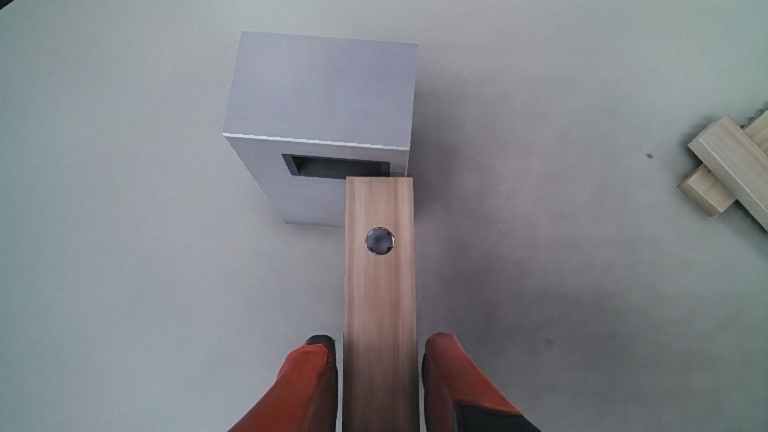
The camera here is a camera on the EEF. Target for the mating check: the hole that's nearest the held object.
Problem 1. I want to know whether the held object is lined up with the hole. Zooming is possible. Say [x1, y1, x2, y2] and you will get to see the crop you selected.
[190, 90, 480, 380]
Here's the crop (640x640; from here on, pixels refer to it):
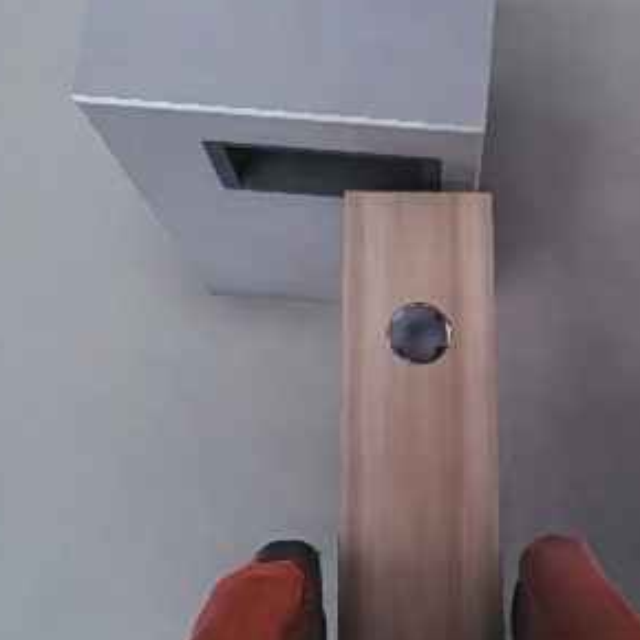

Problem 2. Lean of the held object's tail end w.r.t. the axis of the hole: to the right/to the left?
right

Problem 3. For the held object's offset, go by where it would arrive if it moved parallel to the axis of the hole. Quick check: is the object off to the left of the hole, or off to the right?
It's off to the right.

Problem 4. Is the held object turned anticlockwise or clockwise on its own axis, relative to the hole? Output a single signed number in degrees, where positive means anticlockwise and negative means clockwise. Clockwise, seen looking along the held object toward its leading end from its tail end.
-3

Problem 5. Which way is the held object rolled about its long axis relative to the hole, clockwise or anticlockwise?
clockwise

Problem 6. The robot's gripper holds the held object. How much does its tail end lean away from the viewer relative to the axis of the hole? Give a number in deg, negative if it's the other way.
-1

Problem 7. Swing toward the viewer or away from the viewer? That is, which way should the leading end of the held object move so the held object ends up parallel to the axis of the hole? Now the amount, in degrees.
toward, 1°

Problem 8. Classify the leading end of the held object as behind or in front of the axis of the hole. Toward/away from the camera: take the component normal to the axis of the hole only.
in front
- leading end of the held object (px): (417, 201)
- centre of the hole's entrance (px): (326, 174)
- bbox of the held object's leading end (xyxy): [344, 189, 492, 212]
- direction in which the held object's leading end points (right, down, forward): [-0.01, -0.95, 0.30]
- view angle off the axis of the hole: 69°
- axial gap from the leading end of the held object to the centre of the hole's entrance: 0.0029 m
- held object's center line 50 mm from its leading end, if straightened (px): (379, 618)
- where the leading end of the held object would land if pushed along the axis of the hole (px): (419, 180)
